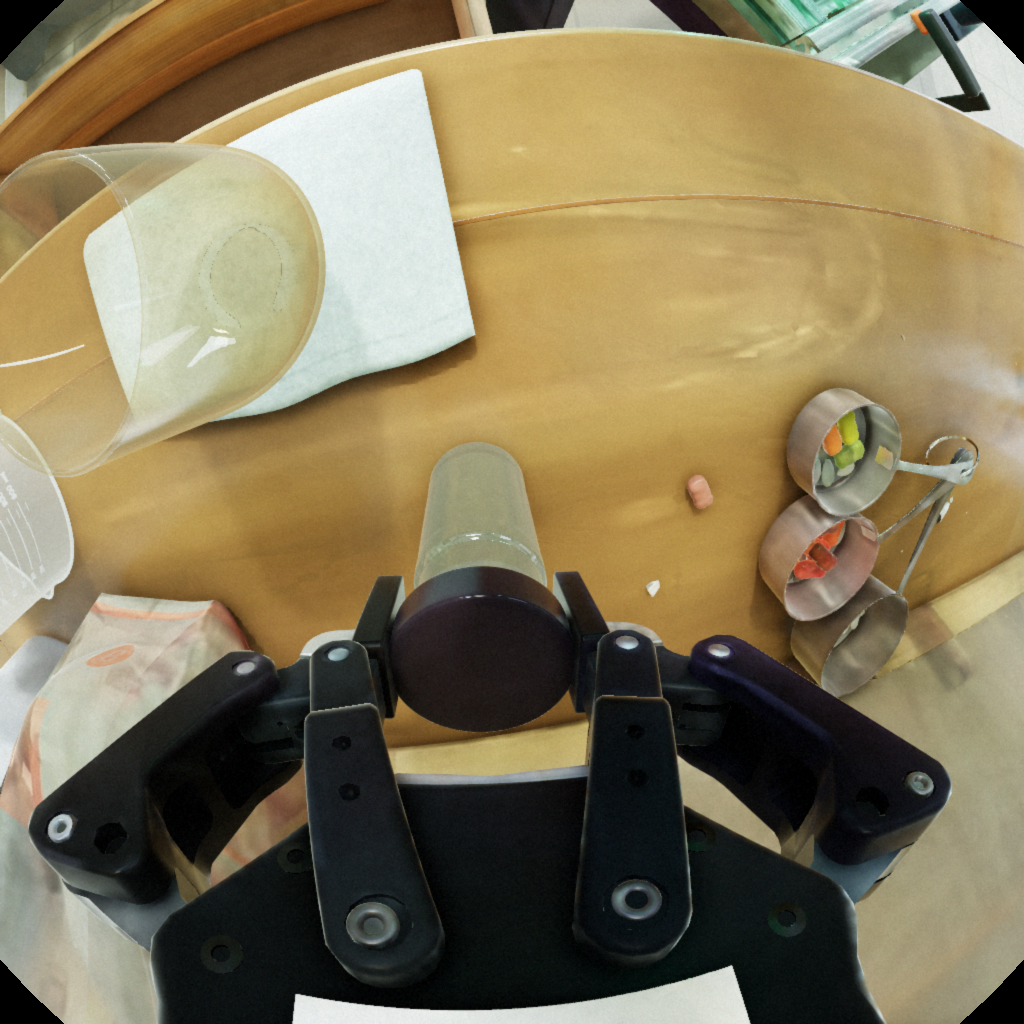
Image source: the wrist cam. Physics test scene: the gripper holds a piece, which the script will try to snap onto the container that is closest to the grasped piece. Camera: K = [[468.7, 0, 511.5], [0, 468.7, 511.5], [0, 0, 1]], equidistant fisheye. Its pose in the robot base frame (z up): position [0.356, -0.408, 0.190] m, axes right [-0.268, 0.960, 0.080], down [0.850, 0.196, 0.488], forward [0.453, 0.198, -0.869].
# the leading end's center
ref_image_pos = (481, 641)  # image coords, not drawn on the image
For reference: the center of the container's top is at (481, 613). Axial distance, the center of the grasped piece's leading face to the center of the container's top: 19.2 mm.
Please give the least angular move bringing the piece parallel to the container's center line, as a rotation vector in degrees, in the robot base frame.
[-1, 5, 0]
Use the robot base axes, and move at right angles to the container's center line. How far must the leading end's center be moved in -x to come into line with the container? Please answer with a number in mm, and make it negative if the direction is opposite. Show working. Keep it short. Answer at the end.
Move right ≈ 0.4 mm, along [-0.26, 0.97, 0.00]
Move away from the camera ≈ 8.0 mm, along [0.97, 0.26, 0.00]
x: 0.4 × -0.26 + 8.0 × 0.97 = 7.7 mm
Final answer: -7.7
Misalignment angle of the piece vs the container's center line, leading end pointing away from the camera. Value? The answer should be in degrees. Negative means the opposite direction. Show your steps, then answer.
If it were straight, the piece would be seen about 45° from end-on
It's seen about 40° from end-on
Its tail end leans 45 - 40 = 5° toward the camera, so its leading end points away from the camera
Final answer: 5
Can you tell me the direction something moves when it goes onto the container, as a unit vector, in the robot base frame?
[0.00, 0.00, -1.00]
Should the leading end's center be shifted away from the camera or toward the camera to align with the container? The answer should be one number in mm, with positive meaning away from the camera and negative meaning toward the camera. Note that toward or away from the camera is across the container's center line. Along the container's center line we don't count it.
8.0
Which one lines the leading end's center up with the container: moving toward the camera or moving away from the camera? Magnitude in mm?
Away, 8.0 mm
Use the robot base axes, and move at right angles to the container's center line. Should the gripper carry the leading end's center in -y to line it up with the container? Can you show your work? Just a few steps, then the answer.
Move right ≈ 0.4 mm, along [-0.26, 0.97, 0.00]
Move away from the camera ≈ 8.0 mm, along [0.97, 0.26, 0.00]
y: 0.4 × 0.97 + 8.0 × 0.26 = 2.5 mm
Final answer: No
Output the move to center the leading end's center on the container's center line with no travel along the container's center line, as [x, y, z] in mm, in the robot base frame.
[7.6, 2.5, 0.0]
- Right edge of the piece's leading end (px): (568, 636)
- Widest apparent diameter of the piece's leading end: 176 px
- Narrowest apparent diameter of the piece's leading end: 135 px
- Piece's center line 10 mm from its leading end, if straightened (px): (482, 670)
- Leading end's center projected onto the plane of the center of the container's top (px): (479, 592)
